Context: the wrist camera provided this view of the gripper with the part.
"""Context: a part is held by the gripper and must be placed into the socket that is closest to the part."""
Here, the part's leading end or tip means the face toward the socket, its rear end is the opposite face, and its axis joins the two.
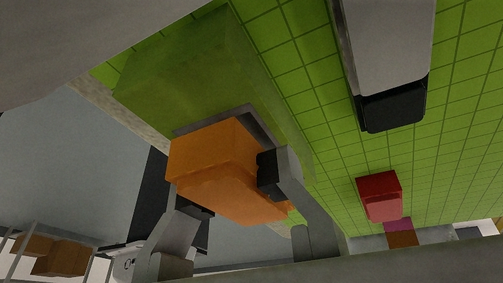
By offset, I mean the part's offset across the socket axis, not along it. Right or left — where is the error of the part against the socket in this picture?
Left

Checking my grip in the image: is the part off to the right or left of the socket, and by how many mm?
Left, 4.8 mm

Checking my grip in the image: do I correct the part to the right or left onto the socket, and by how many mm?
Right, 4.8 mm

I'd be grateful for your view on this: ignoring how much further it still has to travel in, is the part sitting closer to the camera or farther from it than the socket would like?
closer
